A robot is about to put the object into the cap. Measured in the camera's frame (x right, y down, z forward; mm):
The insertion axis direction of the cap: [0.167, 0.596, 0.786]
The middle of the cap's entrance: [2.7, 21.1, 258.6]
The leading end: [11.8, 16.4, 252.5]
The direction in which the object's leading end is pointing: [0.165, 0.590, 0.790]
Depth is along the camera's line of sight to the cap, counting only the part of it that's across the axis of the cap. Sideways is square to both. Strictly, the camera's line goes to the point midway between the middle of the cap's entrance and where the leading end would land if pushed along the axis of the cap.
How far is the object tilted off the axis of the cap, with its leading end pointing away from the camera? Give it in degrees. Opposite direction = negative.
+0.4
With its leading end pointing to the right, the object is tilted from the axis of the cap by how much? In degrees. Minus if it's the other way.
0.0
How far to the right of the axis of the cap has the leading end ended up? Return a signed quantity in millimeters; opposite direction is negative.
+10.1
